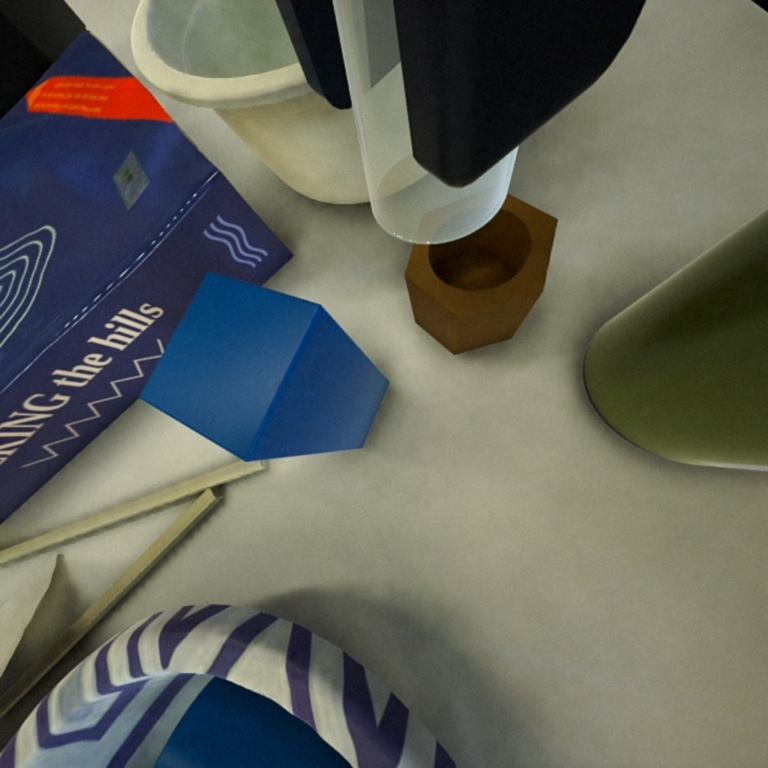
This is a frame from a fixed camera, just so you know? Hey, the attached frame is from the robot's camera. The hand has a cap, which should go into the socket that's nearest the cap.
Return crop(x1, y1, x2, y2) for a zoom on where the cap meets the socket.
crop(230, 70, 600, 440)
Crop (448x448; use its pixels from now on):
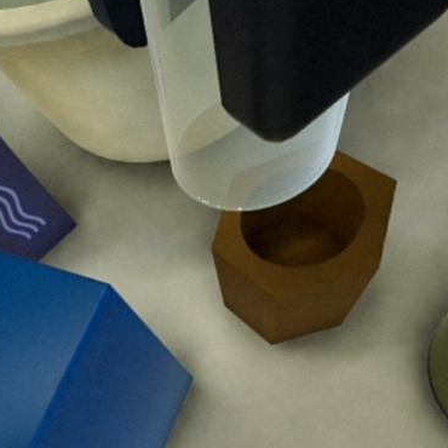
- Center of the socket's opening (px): (299, 214)
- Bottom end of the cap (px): (249, 145)
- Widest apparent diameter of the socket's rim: 126 px
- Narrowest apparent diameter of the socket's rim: 99 px
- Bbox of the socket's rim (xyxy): [240, 165, 364, 266]
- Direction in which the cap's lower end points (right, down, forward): [0.18, 0.27, 0.95]
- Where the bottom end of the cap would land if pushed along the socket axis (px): (252, 254)

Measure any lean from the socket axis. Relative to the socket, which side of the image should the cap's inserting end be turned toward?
Right

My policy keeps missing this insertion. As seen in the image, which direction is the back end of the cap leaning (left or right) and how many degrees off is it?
Right, 3 degrees

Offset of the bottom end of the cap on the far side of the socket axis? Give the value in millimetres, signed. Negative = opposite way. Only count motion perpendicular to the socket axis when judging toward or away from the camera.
-10

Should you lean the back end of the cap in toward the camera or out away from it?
toward

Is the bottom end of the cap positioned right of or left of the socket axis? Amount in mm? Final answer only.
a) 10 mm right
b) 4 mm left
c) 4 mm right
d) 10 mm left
d
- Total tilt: 4°
